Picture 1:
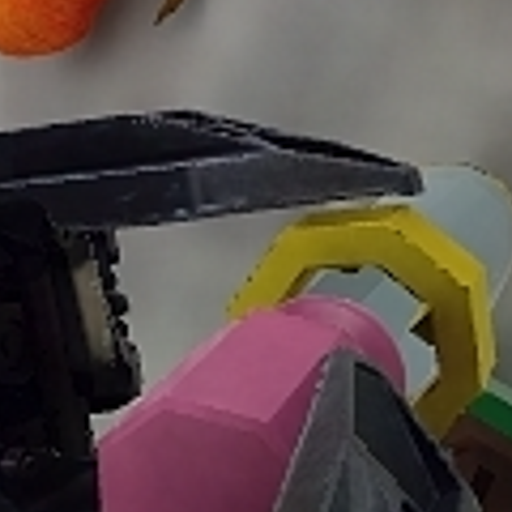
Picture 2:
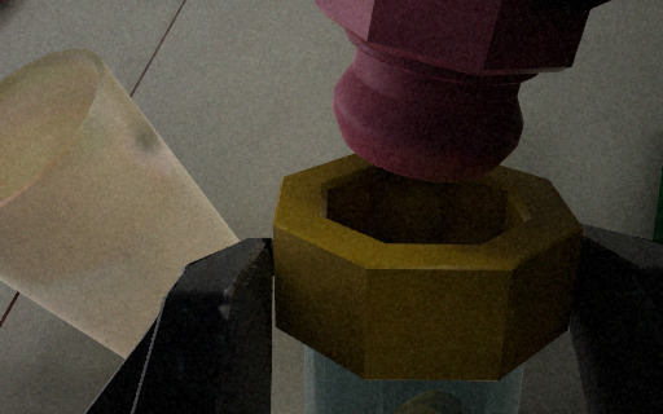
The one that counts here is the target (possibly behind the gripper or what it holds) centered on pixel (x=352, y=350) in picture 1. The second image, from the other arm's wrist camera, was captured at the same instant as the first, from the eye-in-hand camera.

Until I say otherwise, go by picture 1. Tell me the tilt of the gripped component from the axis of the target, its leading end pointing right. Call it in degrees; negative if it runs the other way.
6
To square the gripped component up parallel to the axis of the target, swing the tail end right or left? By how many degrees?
6° right
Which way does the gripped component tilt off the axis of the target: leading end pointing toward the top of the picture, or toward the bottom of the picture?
up
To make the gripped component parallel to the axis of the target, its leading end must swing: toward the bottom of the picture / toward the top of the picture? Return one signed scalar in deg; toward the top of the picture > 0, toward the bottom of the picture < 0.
-9
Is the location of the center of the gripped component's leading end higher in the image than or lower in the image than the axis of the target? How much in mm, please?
0.7 mm higher
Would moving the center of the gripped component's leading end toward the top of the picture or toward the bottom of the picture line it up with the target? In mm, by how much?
0.7 mm down
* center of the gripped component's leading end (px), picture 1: (337, 360)
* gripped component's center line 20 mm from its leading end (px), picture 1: (277, 435)
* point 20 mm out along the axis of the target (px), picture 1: (312, 398)
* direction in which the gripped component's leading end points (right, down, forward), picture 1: [0.29, -0.46, 0.84]
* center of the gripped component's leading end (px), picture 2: (419, 144)
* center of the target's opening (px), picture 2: (422, 199)
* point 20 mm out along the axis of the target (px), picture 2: (431, 33)
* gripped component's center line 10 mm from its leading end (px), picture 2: (438, 64)
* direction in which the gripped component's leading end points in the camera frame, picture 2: [-0.15, 0.85, 0.50]
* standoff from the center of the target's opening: 7.1 mm
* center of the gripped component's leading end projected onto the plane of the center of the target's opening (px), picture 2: (415, 199)
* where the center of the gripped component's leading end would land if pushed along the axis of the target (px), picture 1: (351, 345)
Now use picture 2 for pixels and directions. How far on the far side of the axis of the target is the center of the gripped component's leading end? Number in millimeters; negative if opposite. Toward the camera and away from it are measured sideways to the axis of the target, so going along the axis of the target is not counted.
-0.2
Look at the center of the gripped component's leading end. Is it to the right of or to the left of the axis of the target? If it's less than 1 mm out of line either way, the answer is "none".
none
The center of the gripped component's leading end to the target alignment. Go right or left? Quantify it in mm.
0.7 mm right
